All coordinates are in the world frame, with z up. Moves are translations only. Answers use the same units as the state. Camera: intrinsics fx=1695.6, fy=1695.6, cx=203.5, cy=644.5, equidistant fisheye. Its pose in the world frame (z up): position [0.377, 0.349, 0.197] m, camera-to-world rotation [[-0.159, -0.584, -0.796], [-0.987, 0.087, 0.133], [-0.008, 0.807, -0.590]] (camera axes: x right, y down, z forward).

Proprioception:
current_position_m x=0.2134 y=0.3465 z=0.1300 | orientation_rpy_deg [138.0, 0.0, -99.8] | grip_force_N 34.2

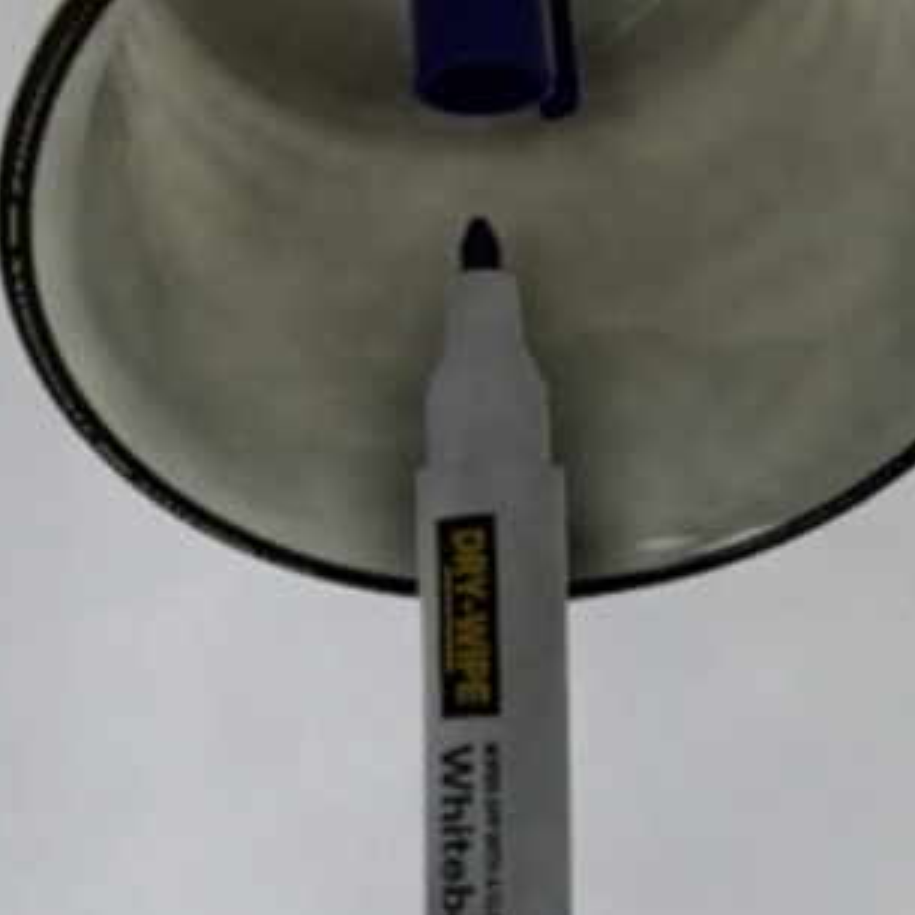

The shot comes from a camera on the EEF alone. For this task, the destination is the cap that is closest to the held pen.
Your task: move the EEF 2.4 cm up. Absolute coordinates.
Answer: x=0.2134 y=0.3465 z=0.1540
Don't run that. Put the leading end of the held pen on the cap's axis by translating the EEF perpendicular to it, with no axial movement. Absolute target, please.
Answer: x=0.2155 y=0.3451 z=0.1312
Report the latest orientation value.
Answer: [138.0, 0.0, -99.8]
